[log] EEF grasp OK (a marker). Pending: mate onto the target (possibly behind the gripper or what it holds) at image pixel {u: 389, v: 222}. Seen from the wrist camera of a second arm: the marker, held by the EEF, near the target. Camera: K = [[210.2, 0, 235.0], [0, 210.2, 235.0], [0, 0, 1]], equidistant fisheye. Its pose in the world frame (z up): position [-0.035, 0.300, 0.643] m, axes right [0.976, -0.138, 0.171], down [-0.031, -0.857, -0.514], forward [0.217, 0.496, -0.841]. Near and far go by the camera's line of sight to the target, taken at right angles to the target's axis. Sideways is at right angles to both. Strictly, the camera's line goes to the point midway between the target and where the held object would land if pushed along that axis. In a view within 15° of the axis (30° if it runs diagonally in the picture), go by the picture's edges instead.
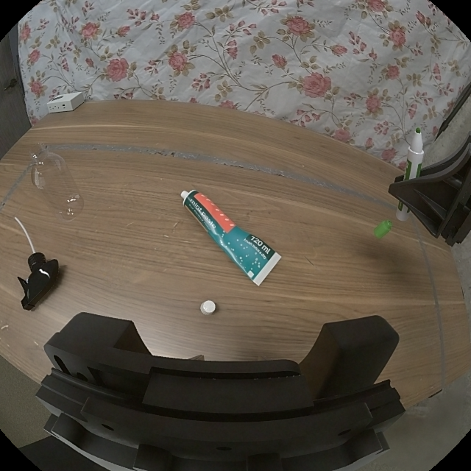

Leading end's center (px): (401, 216)
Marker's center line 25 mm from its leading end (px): (406, 201)
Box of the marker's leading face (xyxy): [395, 212, 407, 221]
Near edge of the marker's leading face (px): (399, 220)
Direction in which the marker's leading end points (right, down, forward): [0.31, 0.67, 0.68]
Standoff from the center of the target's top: 22.6 mm
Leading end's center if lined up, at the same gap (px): (400, 213)
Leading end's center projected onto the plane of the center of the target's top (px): (390, 226)

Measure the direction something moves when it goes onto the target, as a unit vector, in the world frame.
[0.00, 0.00, -1.00]

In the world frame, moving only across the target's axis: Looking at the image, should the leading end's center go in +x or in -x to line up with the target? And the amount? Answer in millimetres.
Unclear from this view: somewhere between 5.0 mm -x and 6.0 mm +x. A closer look or another angle would help.

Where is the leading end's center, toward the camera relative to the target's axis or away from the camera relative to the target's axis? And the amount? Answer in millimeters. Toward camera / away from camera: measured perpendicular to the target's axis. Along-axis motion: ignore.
Hard to tell from this view: somewhere between 13.0 mm toward and 0.0 mm. I'd look again from closer, or from another side.

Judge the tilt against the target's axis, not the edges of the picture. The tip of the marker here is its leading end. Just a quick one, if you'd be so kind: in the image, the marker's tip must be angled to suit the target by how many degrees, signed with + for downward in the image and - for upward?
-24°

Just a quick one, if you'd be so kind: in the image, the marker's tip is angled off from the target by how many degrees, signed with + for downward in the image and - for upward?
+24°

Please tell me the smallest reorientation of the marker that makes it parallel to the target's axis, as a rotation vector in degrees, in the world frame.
[17, 26, 0]

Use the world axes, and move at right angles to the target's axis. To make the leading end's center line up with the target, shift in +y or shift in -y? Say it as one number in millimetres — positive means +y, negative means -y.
5.5

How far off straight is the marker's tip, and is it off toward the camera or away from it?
19°, away from the camera

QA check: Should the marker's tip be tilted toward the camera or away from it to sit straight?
The tip should be tilted 19° toward the camera.

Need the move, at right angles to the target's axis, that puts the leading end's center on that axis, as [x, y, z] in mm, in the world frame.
[1.9, 5.5, 0.0]
